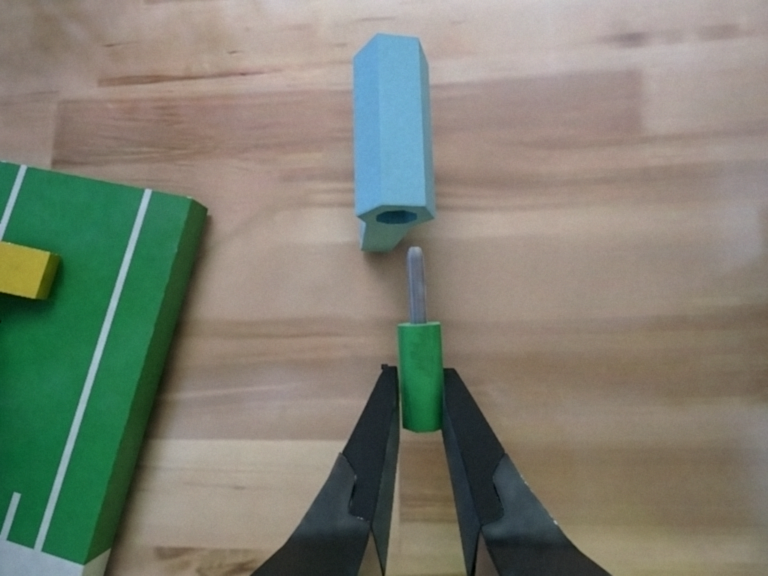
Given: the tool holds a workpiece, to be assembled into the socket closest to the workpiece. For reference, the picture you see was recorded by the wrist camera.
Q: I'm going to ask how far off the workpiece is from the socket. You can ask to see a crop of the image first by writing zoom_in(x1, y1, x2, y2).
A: zoom_in(270, 160, 590, 480)
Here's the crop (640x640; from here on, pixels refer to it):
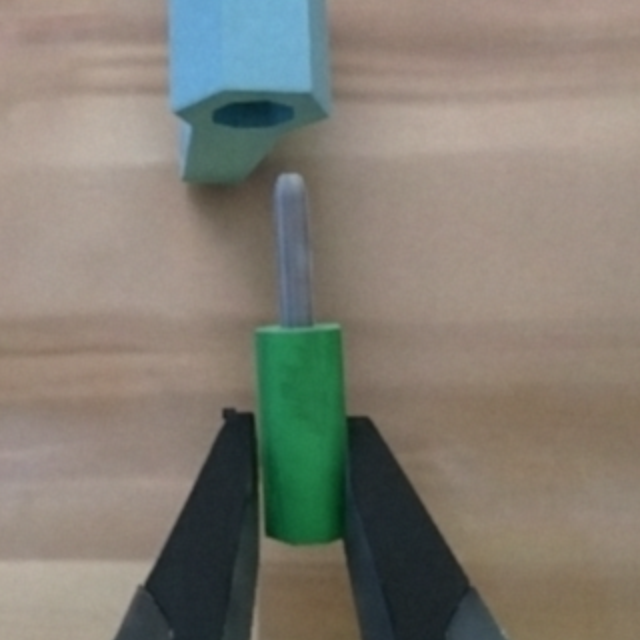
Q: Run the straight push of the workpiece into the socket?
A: Not yet. Tilt the workpiece's tail end 7.1 degrees to the near side, pivoting on its leading end. Shift the workpiece 6 mm left and 8 mm to the far side. Then guide it straight in.
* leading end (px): [289, 175]
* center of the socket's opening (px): [252, 115]
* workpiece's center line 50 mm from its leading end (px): [306, 504]
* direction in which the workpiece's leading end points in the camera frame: [-0.05, -1.00, 0.02]
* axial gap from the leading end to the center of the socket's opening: 12 mm
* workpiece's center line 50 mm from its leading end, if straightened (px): [302, 514]
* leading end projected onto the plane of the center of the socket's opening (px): [286, 97]
